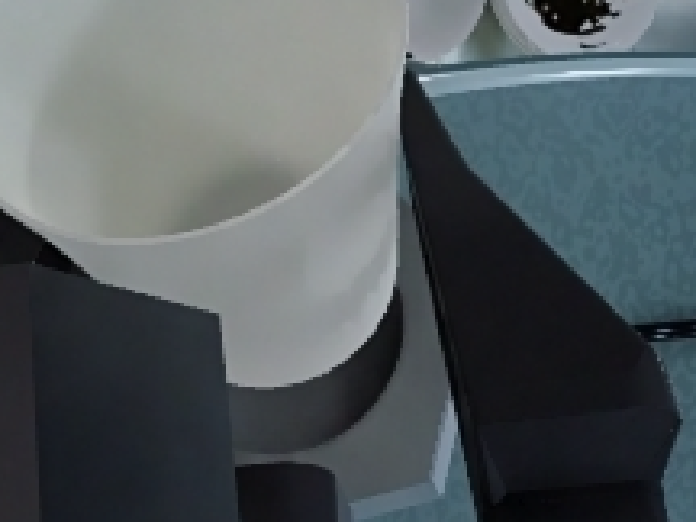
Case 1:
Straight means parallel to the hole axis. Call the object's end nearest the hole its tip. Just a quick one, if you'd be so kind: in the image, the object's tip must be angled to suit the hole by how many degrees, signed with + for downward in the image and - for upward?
-10.2°
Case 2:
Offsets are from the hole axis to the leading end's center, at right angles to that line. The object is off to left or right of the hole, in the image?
Right
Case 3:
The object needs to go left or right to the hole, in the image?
Left
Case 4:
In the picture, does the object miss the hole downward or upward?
It misses upward in the picture.
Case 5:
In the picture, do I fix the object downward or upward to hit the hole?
Fix it downward in the picture.
